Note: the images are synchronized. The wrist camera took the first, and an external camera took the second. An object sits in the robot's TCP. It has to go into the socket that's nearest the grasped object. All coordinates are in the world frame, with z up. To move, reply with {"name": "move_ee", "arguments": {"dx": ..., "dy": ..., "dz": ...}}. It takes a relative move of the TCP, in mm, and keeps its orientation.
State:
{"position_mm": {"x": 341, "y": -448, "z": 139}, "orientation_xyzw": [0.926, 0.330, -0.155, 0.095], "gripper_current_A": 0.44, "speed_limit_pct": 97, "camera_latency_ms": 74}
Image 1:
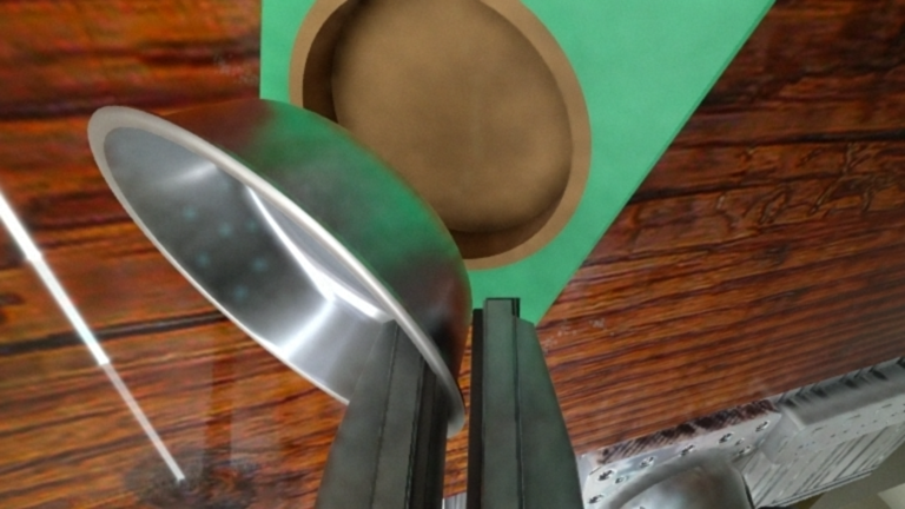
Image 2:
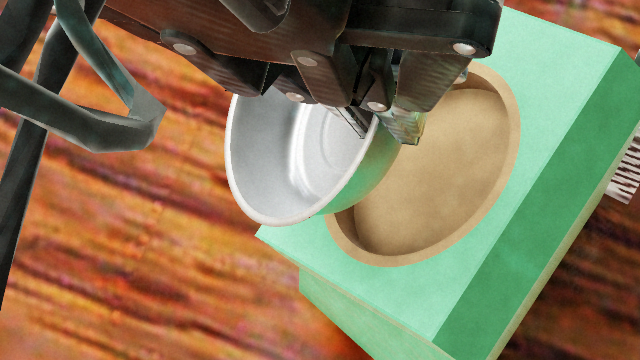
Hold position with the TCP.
{"name": "move_ee", "arguments": {"dx": 0, "dy": 0, "dz": 0}}
